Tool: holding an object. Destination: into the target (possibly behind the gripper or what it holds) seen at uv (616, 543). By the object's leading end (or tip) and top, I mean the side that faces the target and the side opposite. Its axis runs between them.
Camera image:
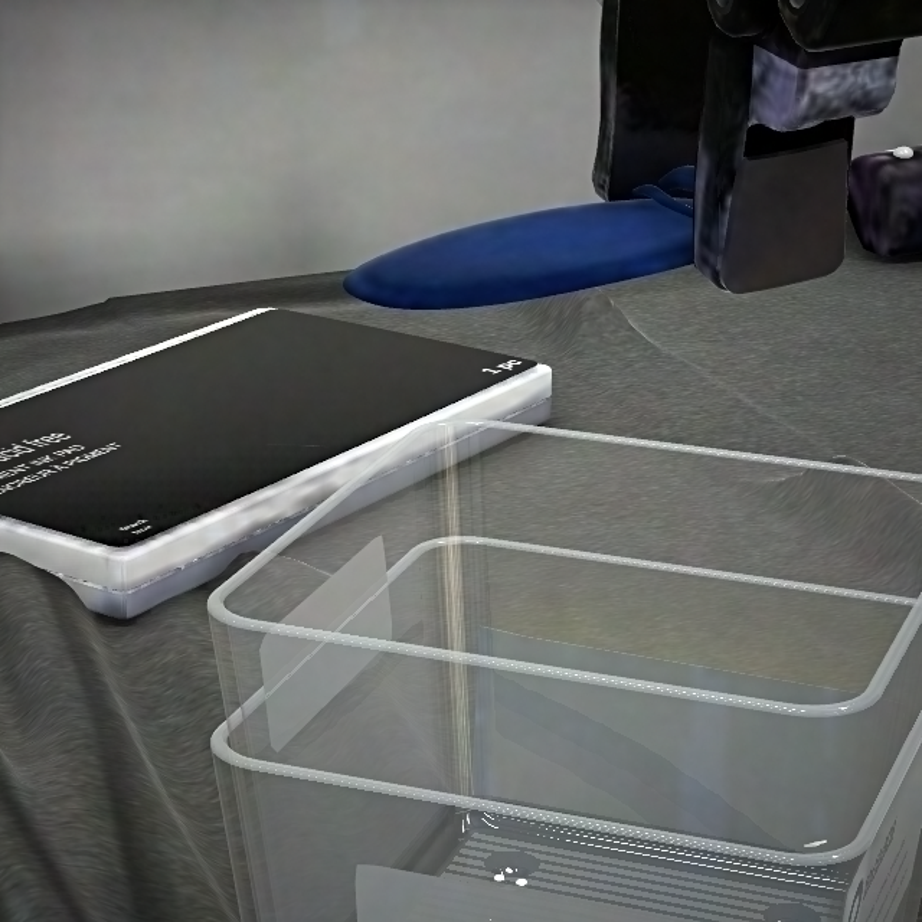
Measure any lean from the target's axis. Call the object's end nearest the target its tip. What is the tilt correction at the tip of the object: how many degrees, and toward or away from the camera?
10° toward the camera
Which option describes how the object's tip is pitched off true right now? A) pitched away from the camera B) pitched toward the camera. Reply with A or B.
A
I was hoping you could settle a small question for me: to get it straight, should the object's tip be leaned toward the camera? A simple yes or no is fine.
Yes
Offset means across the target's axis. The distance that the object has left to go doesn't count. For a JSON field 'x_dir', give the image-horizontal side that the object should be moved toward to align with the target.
right
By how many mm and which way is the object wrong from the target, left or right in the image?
9.9 mm left
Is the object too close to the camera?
Yes.
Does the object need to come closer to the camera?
No.
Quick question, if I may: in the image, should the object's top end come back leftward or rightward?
It should come back 3° rightward.
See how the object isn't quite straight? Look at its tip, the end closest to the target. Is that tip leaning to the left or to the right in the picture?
Right
